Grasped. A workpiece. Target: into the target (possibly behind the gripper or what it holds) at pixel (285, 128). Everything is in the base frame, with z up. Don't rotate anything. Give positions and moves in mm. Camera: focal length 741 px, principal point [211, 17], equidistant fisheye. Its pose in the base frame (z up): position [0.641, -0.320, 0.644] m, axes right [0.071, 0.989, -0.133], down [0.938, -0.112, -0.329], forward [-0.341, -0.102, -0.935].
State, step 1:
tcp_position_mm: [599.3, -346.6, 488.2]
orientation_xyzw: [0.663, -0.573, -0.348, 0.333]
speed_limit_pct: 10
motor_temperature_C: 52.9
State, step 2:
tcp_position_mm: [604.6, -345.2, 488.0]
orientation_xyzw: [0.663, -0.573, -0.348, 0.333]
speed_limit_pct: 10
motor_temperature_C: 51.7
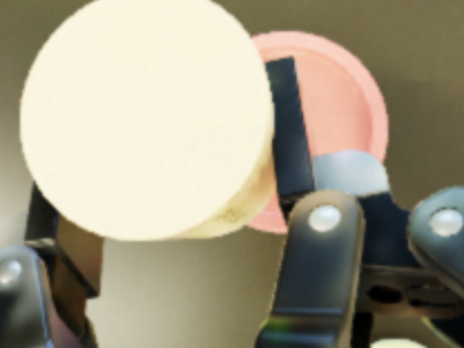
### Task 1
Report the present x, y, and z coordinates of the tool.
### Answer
[604.6, -345.2, 488.0]
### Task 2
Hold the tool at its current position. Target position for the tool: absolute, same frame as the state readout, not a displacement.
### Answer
[604.6, -345.2, 488.0]
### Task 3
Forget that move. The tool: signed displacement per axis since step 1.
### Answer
[5.3, 1.4, -0.2]
